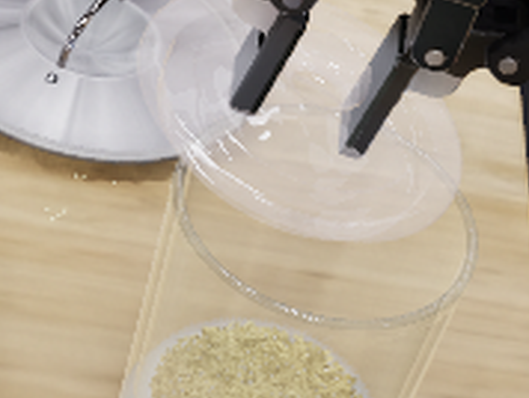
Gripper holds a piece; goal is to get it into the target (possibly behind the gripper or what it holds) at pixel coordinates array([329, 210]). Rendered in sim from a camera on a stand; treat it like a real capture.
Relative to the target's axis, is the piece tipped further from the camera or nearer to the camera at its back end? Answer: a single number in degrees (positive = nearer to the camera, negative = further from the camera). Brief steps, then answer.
Leading end at [288, 138]
30 mm back along its center line: [333, 60]
If it were straight, that would be at [315, 56]
The difference has a component of 2.8 px further from the camera
At about 2.39 px/mm, that's 2.8 / 2.39 = 1.2 mm
Its back end leans asin(1.2 / 30) = 2° that way, so its leading end points nearer to the camera
Answer: -2
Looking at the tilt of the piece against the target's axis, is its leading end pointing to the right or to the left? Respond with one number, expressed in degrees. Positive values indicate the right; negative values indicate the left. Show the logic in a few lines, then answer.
Leading end at [288, 138]
30 mm back along its center line: [333, 60]
If it were straight, that would be at [315, 56]
The difference has a component of 18.3 px to the right
At about 3.86 px/mm, that's 18.3 / 3.86 = 4.7 mm
Its back end leans asin(4.7 / 30) = 9° that way, so its leading end points to the left
Answer: -9
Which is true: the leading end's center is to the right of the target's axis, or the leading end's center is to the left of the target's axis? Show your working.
Leading end at [288, 138], target at [329, 210]
Gap along the axis ≈ 17.8 mm
Pushed straight in, it lands at [273, 184]
Its miss has a component of 61.6 px to the left
Scale that way ≈ 3.67 px/mm
Offset = 61.6 / 3.67 = 16.8 mm
Answer: Left
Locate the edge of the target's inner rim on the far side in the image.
[358, 120]
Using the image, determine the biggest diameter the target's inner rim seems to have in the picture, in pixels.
292
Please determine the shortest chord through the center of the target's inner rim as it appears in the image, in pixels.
193
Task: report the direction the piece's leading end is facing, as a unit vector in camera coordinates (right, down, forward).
[-0.49, 0.63, 0.60]
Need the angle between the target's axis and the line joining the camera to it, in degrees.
48
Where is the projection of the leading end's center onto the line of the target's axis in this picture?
[345, 164]
